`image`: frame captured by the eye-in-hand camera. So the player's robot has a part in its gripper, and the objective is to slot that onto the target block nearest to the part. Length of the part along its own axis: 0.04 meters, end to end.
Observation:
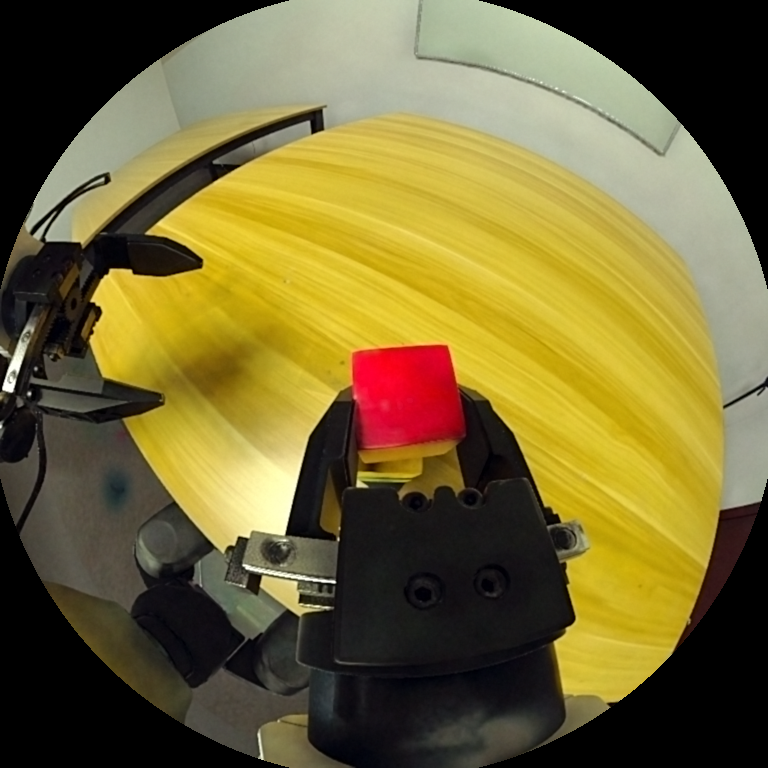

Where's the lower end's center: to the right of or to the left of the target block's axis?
right
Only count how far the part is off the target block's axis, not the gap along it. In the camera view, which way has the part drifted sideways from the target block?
To the right
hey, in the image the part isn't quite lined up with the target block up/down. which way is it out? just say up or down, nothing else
up
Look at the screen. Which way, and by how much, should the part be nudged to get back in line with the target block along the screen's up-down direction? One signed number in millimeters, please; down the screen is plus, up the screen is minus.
+7.1 mm
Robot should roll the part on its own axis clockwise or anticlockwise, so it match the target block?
clockwise
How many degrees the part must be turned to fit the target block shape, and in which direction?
7° clockwise
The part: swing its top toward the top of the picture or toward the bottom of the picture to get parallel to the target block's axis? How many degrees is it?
0°
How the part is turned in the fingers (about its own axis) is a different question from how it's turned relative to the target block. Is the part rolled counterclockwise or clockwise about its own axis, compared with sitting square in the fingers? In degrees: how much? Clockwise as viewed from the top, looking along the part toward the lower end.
counterclockwise, 5°
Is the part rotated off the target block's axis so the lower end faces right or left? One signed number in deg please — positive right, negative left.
1
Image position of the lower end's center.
[400, 420]
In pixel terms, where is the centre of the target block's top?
[384, 435]
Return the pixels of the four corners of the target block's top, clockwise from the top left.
[348, 397], [422, 399], [424, 473], [343, 472]
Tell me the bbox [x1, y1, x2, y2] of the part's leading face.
[358, 381, 444, 463]
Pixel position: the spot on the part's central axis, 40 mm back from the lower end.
[408, 392]
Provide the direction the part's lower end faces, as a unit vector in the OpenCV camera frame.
[-0.02, 0.38, 0.92]
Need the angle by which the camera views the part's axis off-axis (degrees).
15°
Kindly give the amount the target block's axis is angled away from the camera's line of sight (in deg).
12°
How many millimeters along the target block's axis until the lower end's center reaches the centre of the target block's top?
Hard to tell from nearly end-on: roughly 0 to 9 mm. A side view would settle it.
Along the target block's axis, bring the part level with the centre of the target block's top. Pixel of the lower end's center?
[399, 421]
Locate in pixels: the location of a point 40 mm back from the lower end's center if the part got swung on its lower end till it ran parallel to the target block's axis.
[410, 391]
